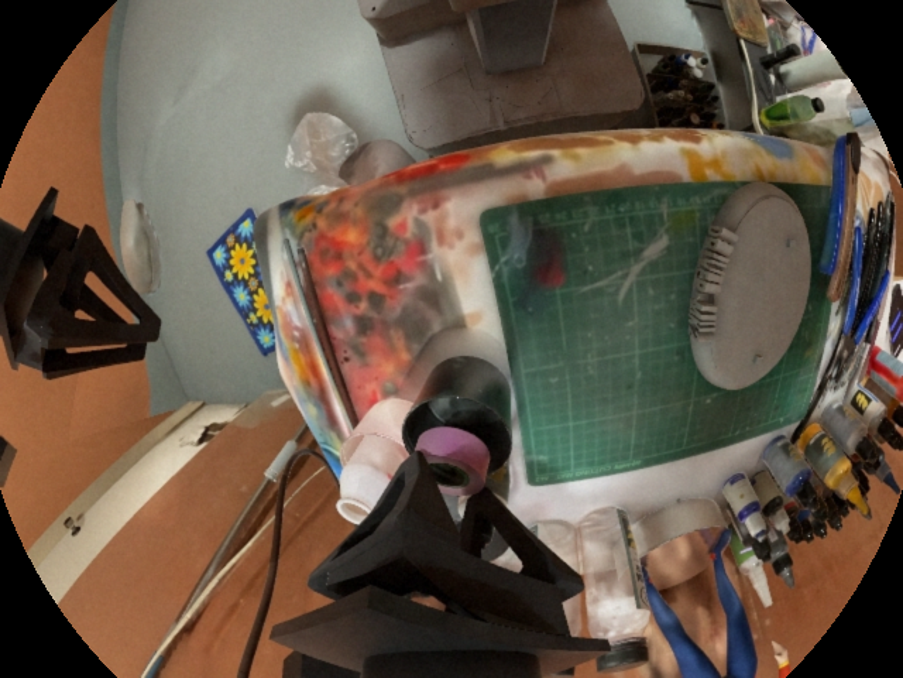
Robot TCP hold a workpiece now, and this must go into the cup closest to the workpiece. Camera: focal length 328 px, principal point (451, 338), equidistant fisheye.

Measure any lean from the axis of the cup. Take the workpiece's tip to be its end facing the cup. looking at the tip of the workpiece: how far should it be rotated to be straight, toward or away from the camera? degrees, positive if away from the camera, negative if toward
+13°
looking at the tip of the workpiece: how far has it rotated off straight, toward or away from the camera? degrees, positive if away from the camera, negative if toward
-13°
